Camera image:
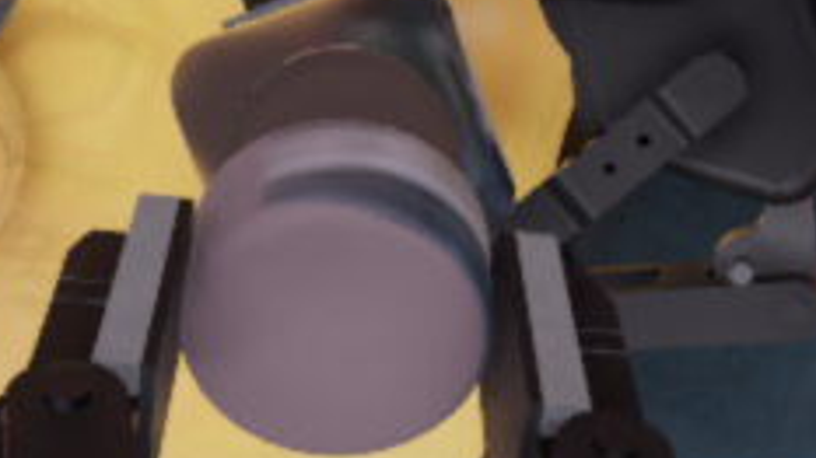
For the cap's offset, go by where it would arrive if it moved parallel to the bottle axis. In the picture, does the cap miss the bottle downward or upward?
It misses downward in the picture.
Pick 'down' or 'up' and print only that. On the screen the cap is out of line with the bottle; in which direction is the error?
down
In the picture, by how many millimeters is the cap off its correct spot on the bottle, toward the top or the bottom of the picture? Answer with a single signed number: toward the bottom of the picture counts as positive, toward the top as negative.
+8 mm
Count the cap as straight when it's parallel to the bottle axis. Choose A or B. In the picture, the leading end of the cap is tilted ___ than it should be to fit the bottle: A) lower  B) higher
B
